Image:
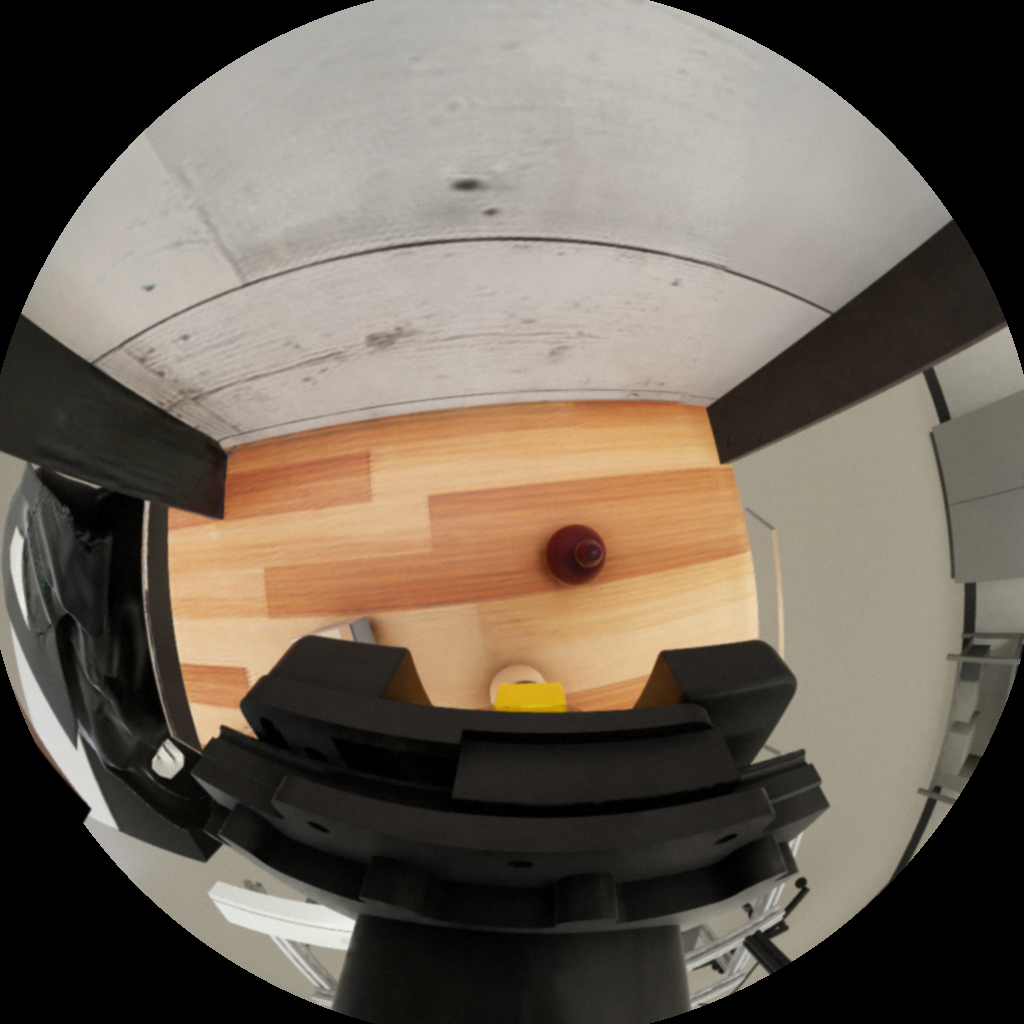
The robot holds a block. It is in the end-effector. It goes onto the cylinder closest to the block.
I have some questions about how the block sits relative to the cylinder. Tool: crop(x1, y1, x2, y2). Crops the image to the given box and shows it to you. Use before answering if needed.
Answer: crop(440, 630, 590, 780)
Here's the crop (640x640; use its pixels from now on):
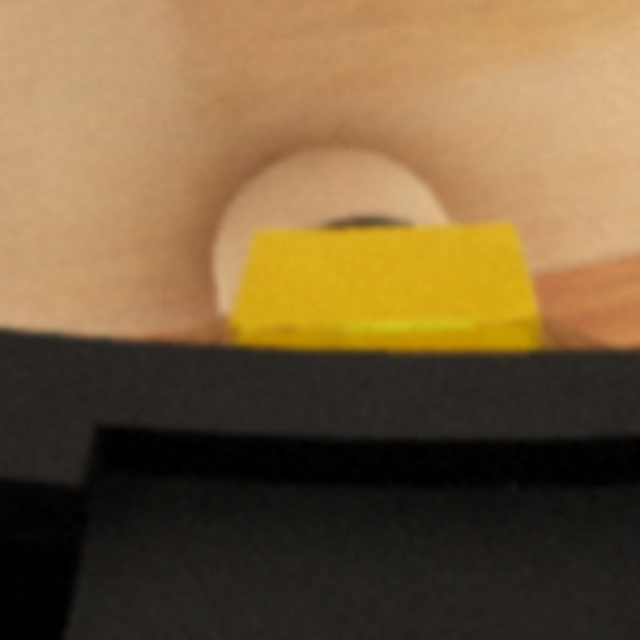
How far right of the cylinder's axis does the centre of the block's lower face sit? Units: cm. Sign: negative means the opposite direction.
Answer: 0.21
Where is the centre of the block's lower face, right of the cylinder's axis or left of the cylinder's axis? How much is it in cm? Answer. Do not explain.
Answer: Right, 0.21 cm
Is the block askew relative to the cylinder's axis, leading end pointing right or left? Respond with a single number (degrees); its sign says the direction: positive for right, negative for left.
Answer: 8
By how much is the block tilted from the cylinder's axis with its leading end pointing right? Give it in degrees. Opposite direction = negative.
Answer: 8
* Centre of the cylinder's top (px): [363, 339]
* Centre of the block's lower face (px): [387, 347]
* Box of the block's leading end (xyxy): [252, 220, 518, 463]
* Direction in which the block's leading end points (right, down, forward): [0.05, 0.15, 0.99]
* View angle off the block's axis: 23°
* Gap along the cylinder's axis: 0.26 cm
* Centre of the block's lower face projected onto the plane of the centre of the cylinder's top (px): [384, 339]
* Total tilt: 9°
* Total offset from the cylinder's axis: 0.23 cm
